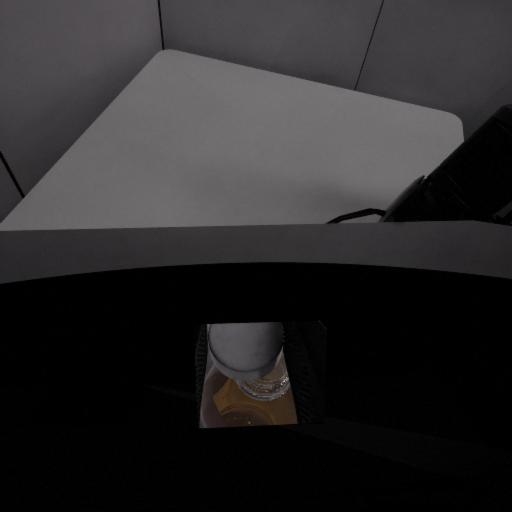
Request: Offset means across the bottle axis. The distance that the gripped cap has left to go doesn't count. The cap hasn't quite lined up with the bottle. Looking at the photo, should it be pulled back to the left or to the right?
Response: It should be pulled back to the right.

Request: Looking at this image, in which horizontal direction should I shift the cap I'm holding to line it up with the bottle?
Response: To the right.

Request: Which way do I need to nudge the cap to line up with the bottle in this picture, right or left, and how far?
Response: Right, 9.9 mm

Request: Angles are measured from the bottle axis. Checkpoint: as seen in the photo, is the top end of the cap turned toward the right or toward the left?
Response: left

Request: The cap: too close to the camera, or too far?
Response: Too close

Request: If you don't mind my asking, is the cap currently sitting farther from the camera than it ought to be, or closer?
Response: closer

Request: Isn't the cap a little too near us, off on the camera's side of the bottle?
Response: Yes
